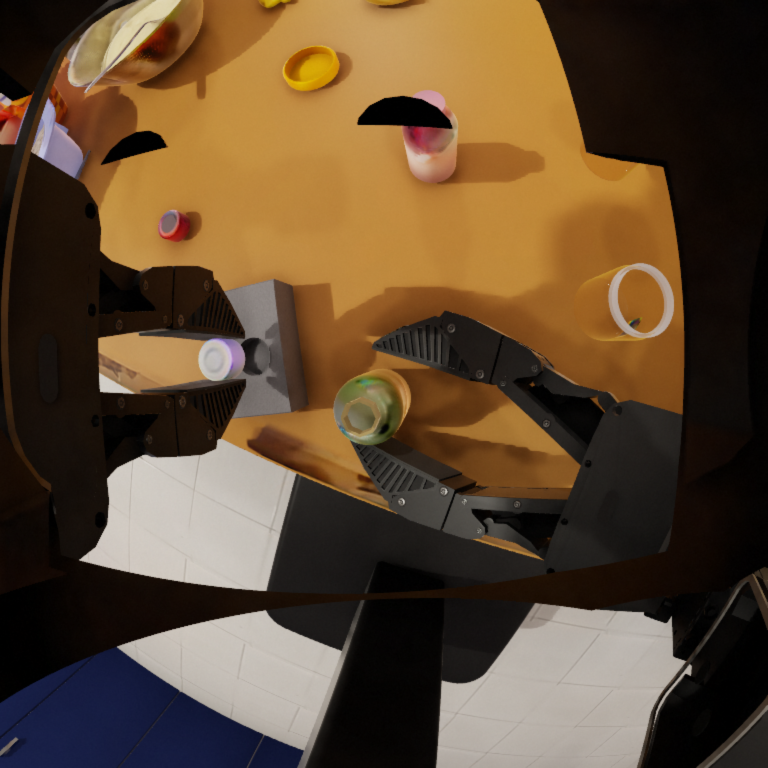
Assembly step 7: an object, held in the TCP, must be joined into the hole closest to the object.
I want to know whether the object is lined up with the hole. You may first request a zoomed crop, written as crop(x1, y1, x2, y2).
crop(190, 300, 290, 400)
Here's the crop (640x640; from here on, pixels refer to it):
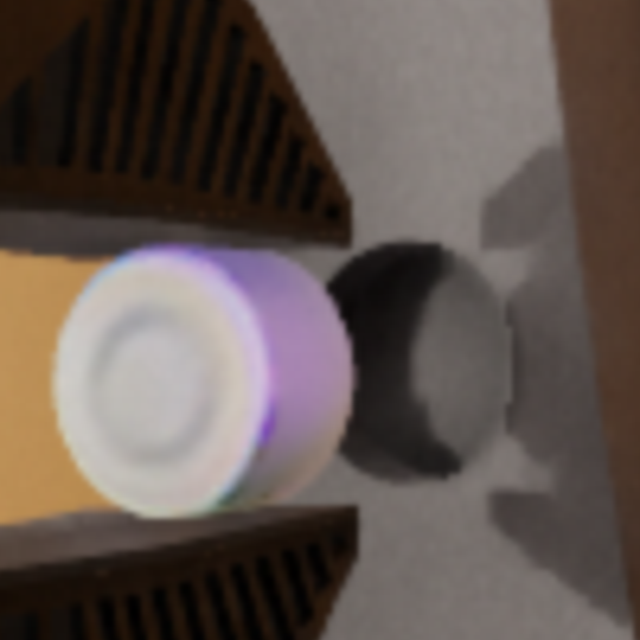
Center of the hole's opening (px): (406, 363)
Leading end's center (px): (247, 377)
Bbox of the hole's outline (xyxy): [302, 240, 514, 485]
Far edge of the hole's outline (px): (303, 371)
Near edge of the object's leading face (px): (359, 368)
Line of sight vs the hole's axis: 28°
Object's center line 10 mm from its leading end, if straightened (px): (187, 382)
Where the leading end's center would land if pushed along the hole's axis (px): (381, 366)

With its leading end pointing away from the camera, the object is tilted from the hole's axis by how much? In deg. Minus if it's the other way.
1

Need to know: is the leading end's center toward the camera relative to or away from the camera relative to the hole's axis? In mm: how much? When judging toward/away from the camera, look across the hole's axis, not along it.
Away, 3 mm

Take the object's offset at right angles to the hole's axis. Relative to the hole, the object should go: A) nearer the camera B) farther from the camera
A
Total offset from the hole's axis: 3 mm
